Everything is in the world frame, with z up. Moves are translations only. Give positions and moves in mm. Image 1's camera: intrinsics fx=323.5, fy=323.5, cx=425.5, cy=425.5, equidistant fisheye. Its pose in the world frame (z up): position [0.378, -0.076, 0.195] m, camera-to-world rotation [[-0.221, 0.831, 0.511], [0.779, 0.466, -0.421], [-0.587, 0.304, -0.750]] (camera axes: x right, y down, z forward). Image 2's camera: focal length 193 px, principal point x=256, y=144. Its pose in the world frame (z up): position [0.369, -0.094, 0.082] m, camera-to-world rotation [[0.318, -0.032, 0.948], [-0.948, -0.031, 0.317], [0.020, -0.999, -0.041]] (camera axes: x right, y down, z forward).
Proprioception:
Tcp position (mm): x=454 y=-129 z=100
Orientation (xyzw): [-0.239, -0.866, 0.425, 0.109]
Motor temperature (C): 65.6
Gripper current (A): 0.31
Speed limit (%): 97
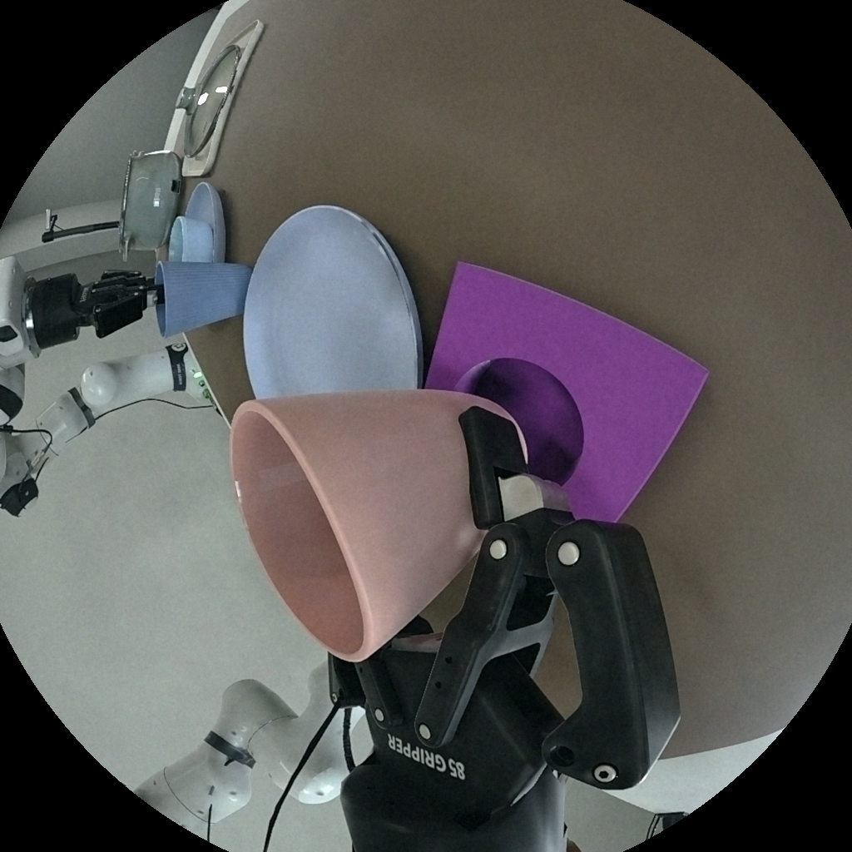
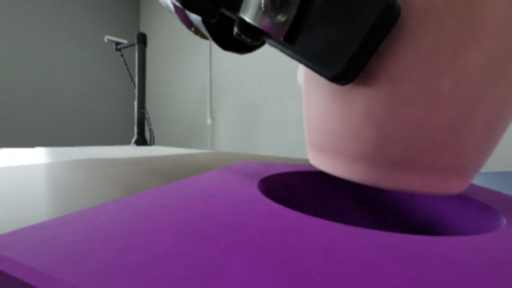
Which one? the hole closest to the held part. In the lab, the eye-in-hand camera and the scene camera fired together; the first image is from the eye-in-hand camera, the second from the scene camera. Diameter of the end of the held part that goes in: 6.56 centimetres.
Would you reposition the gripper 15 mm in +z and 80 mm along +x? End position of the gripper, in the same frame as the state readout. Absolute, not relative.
x=534 y=-129 z=115
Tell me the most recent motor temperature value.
65.6 C
